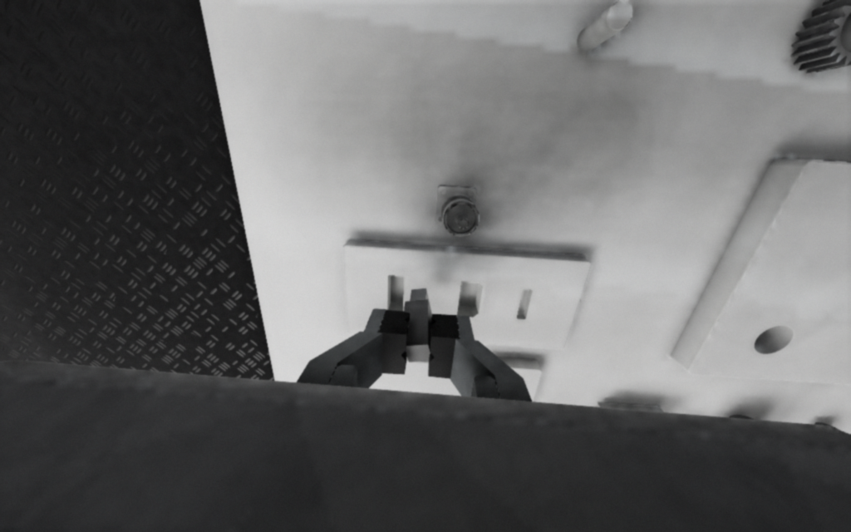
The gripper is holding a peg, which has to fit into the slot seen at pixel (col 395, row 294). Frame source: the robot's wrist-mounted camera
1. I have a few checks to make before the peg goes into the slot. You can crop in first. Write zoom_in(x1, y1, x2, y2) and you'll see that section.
zoom_in(380, 250, 520, 390)
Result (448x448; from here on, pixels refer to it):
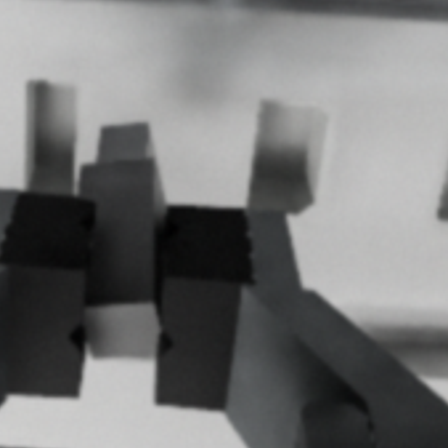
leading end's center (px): (136, 173)
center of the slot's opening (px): (50, 142)
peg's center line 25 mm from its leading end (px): (122, 326)
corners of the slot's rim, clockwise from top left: (26, 80), (78, 83), (73, 200), (24, 197)
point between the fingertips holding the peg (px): (130, 239)
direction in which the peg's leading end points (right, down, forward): [0.05, -0.59, 0.81]
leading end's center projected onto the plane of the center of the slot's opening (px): (139, 124)

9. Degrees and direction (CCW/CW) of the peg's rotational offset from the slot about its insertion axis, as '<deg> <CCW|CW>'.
13 CCW

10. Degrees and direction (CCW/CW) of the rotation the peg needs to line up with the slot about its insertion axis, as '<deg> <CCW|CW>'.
13 CW

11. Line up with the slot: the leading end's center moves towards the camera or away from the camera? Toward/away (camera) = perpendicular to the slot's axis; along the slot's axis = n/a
away

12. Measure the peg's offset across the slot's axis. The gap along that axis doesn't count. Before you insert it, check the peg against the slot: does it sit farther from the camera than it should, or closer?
Closer

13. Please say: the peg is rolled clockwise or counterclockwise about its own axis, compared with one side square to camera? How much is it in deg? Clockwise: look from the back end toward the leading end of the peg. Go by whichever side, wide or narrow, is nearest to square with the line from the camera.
counterclockwise, 14°

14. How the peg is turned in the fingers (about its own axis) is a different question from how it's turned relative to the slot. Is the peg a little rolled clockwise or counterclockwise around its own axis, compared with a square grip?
counterclockwise

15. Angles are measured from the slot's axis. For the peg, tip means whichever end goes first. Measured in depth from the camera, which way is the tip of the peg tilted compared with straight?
Toward the camera

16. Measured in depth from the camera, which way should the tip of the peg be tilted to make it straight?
Away from the camera
